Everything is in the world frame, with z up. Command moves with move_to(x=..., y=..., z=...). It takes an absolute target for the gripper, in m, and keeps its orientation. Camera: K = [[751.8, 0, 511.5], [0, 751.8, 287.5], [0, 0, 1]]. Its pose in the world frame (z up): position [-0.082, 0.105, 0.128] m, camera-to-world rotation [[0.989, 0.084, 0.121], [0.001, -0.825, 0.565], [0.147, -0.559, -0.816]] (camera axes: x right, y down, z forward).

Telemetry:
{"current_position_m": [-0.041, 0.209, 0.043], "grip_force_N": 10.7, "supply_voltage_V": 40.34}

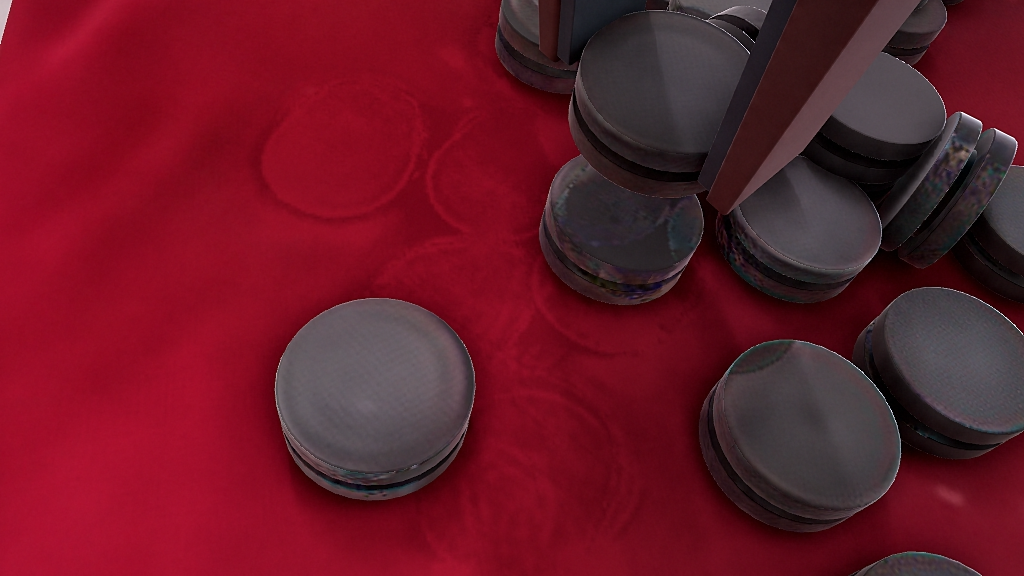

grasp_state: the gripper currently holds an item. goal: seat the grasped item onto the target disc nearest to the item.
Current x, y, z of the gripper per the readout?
[-0.041, 0.209, 0.043]

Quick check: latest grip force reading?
10.7 N

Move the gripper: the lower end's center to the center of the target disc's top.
move_to(x=-0.041, y=0.206, z=0.023)
